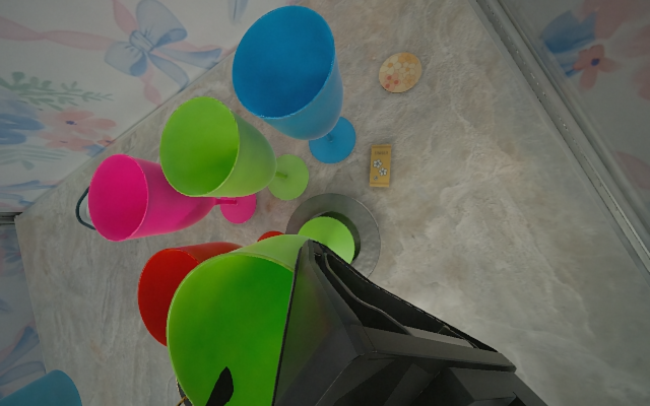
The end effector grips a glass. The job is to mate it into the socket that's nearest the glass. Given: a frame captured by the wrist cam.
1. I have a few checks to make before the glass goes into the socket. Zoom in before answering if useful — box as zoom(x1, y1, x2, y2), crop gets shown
zoom(190, 180, 410, 400)
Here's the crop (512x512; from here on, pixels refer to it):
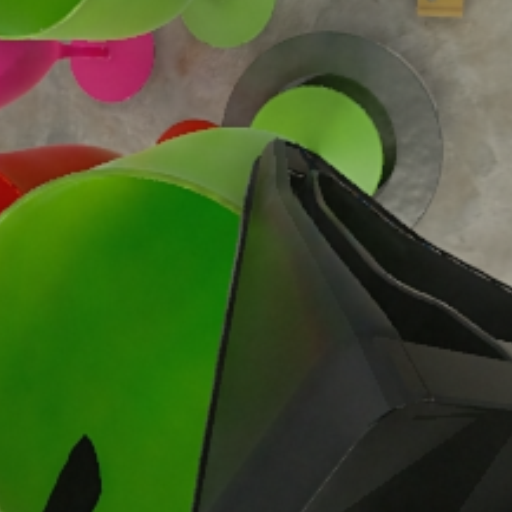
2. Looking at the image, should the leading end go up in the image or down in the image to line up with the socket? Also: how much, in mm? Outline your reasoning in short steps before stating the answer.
Leading end at [312, 155], socket at [324, 145]
Gap along the axis ≈ 13.2 mm
Pushed straight in, it lands at [318, 150]
Its miss has a component of 5.9 px down in the image
Scale that way ≈ 1.77 px/mm
Offset = 5.9 / 1.77 = 3.3 mm
So: Up, 3.3 mm
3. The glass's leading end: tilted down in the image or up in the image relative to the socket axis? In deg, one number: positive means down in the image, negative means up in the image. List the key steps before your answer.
Leading end at [312, 155]
50 mm back along its center line: [289, 185]
If it were straight, that would be at [281, 177]
The difference has a component of 8.4 px down in the image
At about 2.33 px/mm, that's 8.4 / 2.33 = 3.6 mm
Its tail end leans asin(3.6 / 50) = 4° that way, so its leading end points up in the image
So: -4
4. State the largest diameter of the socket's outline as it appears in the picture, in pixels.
146 px
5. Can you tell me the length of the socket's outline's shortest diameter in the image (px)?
137 px
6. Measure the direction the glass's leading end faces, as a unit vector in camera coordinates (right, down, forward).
[0.19, -0.05, 0.98]
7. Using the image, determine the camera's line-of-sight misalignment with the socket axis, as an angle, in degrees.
17 degrees
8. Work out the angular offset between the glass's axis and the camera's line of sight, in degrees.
19 degrees
